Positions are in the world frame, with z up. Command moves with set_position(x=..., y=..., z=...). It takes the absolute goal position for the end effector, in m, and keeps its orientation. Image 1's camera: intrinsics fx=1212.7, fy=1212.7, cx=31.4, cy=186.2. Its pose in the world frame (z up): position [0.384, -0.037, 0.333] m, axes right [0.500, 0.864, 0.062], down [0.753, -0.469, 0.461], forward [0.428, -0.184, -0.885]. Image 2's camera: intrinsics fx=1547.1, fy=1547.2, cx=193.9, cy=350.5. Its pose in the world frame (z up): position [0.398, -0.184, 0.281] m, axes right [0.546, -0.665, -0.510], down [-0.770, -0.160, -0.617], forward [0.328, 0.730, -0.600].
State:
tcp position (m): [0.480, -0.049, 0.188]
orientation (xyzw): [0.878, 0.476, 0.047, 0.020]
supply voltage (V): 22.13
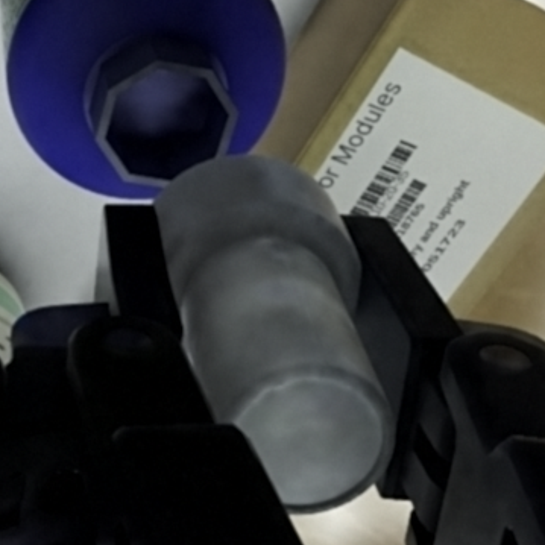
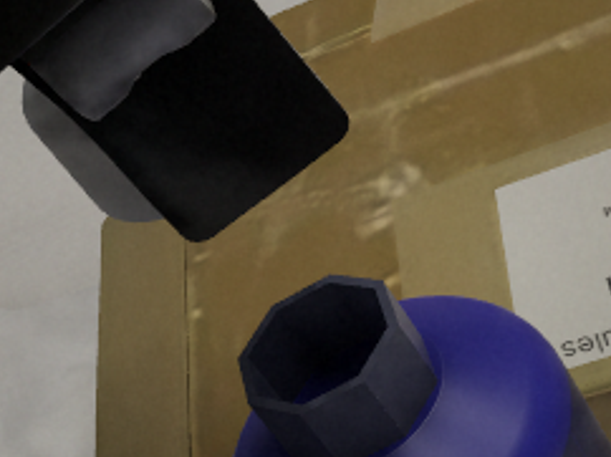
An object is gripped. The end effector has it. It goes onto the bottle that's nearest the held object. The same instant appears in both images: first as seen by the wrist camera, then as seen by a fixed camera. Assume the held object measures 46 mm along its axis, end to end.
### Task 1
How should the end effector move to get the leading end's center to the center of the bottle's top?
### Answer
set_position(x=0.475, y=-0.051, z=0.154)
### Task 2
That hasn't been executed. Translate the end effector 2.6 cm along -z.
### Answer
set_position(x=0.480, y=-0.049, z=0.162)
